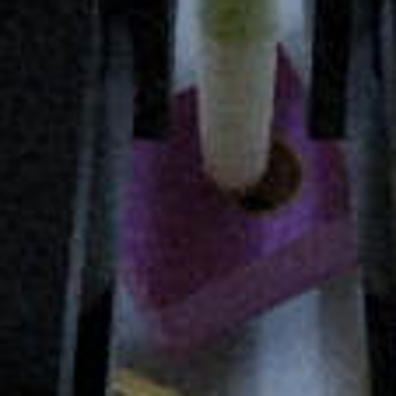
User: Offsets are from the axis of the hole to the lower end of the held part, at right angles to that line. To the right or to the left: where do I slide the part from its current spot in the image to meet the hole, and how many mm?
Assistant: To the right, 3.2 mm

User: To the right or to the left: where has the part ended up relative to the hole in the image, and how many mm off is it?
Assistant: To the left, 3.2 mm

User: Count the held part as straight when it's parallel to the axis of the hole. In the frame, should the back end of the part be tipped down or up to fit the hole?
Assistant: up
